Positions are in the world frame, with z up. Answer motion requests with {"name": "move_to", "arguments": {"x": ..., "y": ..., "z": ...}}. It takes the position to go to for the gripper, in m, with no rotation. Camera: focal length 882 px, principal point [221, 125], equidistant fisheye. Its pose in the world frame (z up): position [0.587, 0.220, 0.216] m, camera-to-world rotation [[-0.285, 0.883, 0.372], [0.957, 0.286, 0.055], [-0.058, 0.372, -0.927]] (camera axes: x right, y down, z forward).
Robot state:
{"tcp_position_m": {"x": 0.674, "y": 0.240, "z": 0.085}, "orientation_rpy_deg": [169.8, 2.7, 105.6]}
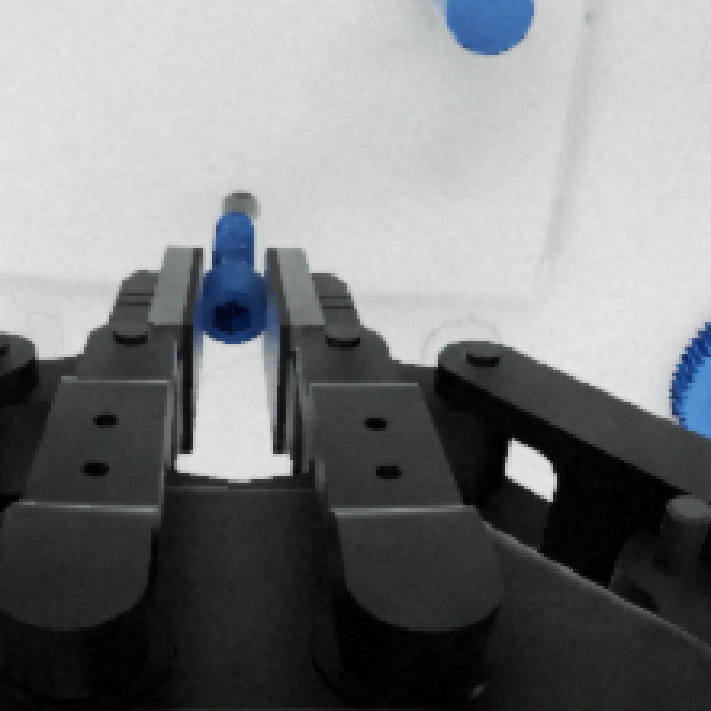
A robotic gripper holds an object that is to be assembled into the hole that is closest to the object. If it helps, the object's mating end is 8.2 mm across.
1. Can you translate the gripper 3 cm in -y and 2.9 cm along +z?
{"name": "move_to", "arguments": {"x": 0.674, "y": 0.210, "z": 0.114}}
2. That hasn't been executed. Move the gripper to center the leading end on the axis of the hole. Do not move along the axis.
{"name": "move_to", "arguments": {"x": 0.683, "y": 0.243, "z": 0.085}}
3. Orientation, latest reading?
[169.8, 2.7, 105.6]
